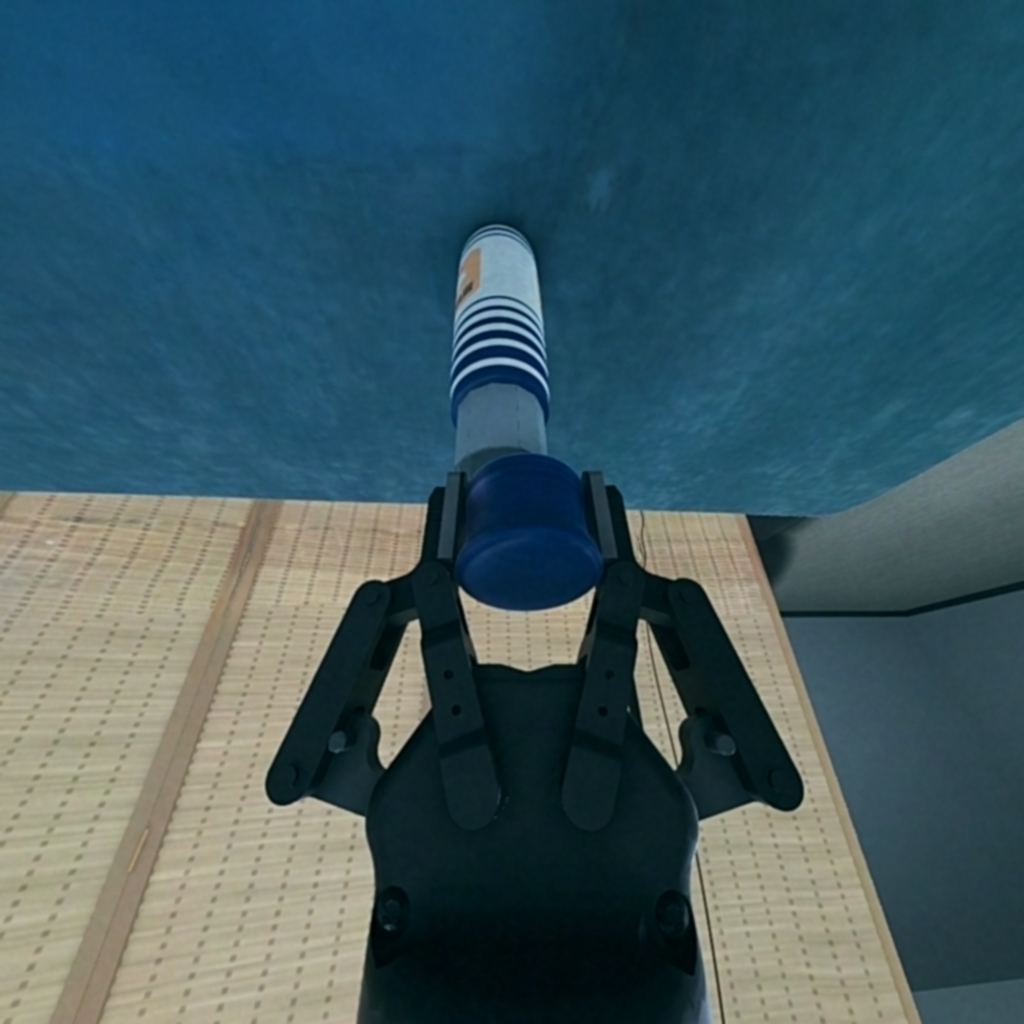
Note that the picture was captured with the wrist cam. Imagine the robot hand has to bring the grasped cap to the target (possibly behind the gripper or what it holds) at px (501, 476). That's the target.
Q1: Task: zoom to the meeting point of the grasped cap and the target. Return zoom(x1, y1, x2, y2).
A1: zoom(360, 370, 660, 670)
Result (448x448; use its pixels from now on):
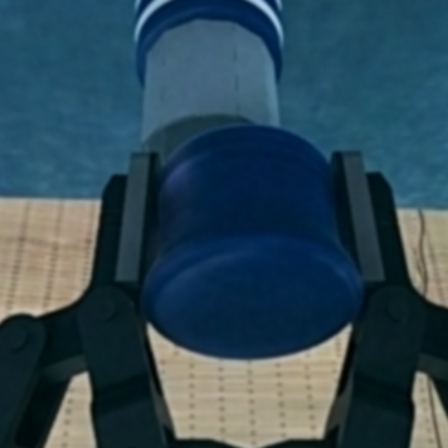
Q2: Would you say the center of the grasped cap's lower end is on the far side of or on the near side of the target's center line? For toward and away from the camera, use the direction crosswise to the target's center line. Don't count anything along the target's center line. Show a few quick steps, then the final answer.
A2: Leading end at [245, 191], target at [210, 159]
Gap along the axis ≈ 13.3 mm
Pushed straight on, it lands at [243, 151]
Its miss has a component of 6.2 px to the near side
Scale that way ≈ 2.08 px/mm
Offset = 6.2 / 2.08 = 3.0 mm
Answer: Near side
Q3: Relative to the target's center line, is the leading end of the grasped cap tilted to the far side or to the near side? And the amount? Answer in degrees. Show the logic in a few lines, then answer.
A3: Leading end at [245, 191]
30 mm back along its center line: [251, 285]
If it were straight, that would be at [250, 297]
The difference has a component of 9.1 px to the near side
At about 1.57 px/mm, that's 9.1 / 1.57 = 5.8 mm
Its rear end leans asin(5.8 / 30) = 11° that way, so its leading end points to the far side
Answer: Far side, 11°
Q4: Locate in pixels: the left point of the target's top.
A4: [140, 161]
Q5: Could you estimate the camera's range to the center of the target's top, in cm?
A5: 15.4 cm
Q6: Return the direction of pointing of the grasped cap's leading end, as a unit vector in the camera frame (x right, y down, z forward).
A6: [-0.02, -0.75, 0.66]
